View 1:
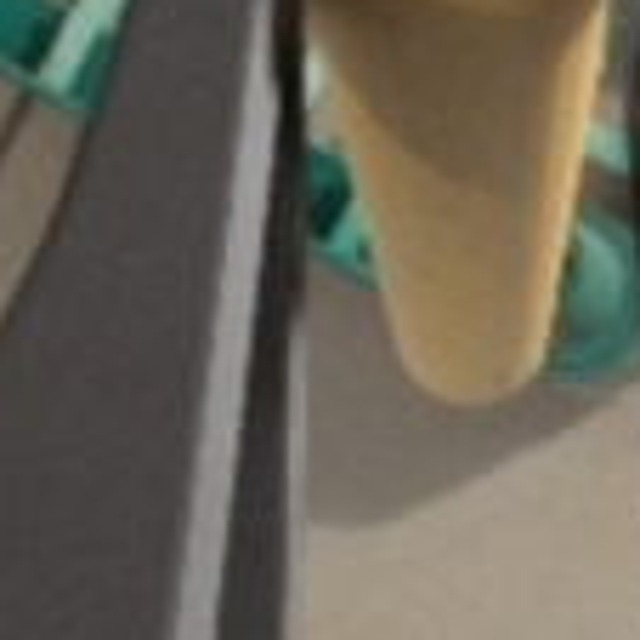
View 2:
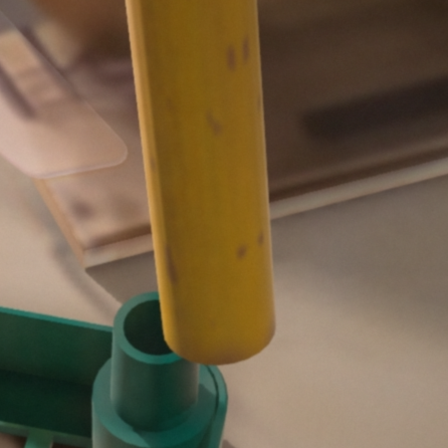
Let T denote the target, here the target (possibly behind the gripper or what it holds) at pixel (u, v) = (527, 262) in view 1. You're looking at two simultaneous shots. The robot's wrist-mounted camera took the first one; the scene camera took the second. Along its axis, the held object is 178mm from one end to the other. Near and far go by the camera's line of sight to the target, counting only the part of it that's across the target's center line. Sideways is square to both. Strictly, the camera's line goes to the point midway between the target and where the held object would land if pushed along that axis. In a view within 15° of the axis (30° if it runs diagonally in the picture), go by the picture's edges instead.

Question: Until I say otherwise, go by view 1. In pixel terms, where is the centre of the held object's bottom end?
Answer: x=471, y=329

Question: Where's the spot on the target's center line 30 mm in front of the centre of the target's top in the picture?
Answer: x=464, y=224

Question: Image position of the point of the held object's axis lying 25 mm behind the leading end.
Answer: x=470, y=296

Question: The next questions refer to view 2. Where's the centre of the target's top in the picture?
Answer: x=157, y=327

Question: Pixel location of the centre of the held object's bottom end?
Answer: x=219, y=327

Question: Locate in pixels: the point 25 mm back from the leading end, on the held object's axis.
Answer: x=209, y=212

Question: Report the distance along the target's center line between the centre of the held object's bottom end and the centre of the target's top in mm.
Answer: 4.8 mm

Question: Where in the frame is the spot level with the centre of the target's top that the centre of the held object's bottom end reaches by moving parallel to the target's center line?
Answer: x=218, y=342

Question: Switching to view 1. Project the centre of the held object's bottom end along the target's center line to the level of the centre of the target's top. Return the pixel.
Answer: x=481, y=334

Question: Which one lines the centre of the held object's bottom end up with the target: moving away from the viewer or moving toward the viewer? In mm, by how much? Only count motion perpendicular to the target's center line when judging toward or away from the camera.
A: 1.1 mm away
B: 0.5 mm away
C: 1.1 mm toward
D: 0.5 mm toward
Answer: C

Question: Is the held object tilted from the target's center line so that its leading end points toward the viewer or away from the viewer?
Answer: Away

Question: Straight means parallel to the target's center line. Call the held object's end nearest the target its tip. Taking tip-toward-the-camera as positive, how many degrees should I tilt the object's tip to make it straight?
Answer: 13 degrees

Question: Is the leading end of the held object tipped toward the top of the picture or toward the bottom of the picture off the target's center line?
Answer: Down

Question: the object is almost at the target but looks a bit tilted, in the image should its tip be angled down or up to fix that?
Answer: its tip should be angled up.

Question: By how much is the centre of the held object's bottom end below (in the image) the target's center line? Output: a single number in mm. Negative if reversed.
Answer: 11.1

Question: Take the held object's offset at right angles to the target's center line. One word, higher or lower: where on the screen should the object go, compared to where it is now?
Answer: higher

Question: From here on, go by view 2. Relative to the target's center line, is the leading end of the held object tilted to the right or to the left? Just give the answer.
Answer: Right

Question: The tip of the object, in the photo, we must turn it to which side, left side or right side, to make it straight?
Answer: left
